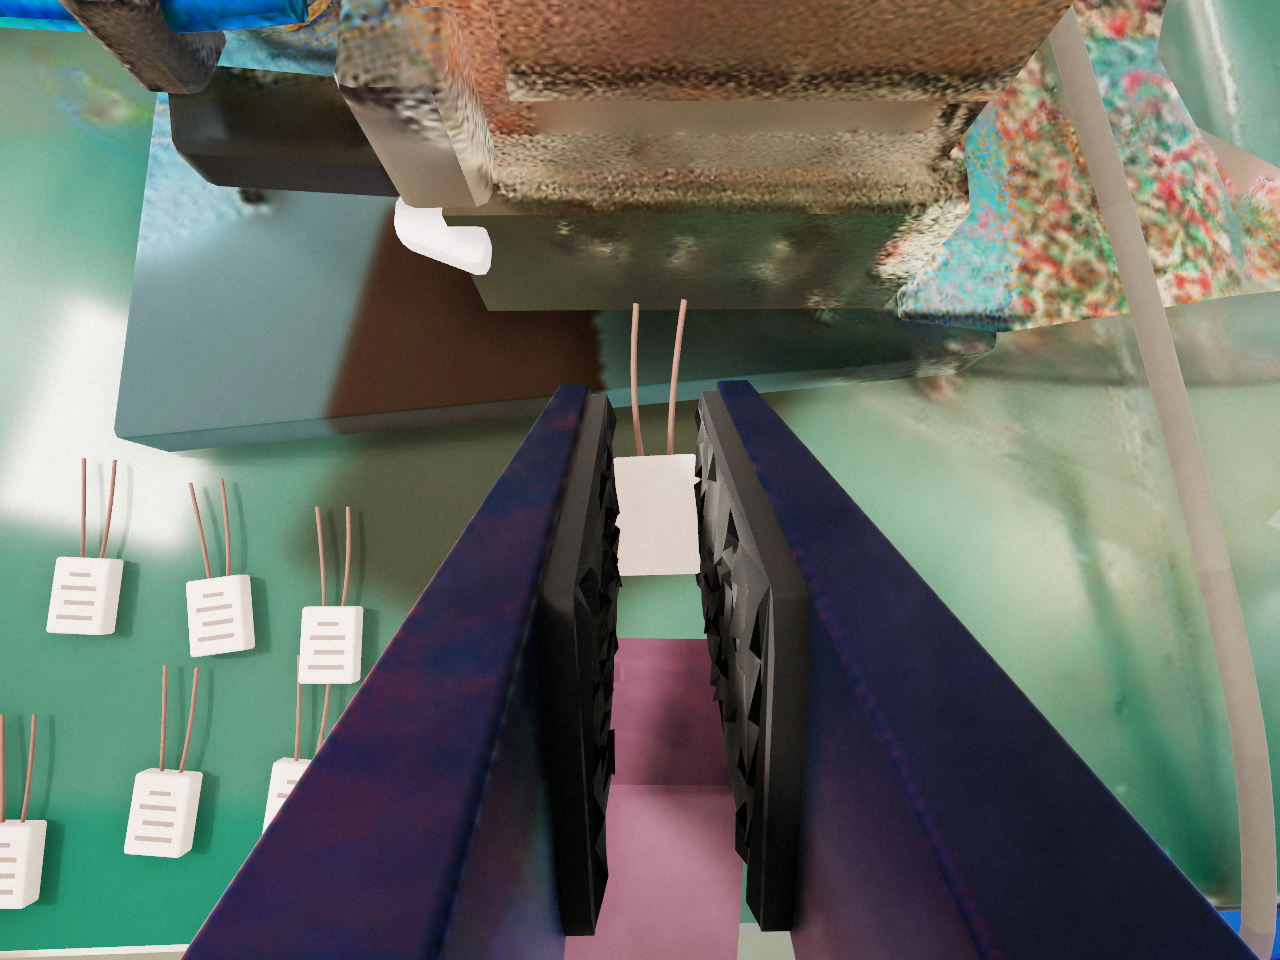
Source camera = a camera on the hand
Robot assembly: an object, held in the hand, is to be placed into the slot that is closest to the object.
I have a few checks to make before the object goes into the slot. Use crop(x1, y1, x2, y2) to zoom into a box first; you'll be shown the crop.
crop(480, 340, 1060, 920)
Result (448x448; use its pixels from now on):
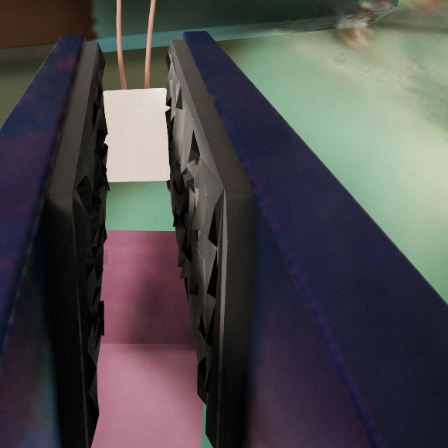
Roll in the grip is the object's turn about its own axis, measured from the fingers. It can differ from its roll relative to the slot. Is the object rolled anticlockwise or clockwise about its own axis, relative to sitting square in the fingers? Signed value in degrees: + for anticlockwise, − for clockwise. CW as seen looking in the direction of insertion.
-8
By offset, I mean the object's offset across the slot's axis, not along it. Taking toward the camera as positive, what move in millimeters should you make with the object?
-2.9 mm
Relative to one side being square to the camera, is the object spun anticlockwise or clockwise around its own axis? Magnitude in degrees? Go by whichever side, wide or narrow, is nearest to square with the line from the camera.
Clockwise, 7 degrees
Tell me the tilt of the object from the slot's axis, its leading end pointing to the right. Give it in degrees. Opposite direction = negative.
3
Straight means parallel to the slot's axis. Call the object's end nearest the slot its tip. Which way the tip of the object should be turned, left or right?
It should be turned to the left.
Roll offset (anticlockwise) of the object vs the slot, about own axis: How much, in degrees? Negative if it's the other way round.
-10
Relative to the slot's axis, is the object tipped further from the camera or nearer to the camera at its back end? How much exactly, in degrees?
Further, 19 degrees
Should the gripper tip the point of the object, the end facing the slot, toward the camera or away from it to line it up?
Away from it
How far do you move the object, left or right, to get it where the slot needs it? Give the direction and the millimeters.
9.8 mm left
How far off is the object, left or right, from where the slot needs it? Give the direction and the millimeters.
9.8 mm right
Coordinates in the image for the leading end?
(138, 180)
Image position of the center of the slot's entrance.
(78, 256)
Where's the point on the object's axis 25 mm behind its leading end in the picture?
(133, 27)
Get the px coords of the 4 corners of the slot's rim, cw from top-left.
(46, 248), (111, 249), (111, 264), (42, 263)
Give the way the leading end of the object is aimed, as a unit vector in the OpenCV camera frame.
[0.03, 1.00, -0.08]
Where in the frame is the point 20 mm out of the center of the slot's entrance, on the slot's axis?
(78, 144)
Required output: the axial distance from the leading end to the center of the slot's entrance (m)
0.0149 m
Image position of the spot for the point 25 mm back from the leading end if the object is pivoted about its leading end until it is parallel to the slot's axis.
(143, 24)
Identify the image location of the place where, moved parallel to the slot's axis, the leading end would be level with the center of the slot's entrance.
(136, 265)
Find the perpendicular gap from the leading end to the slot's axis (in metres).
0.0102 m
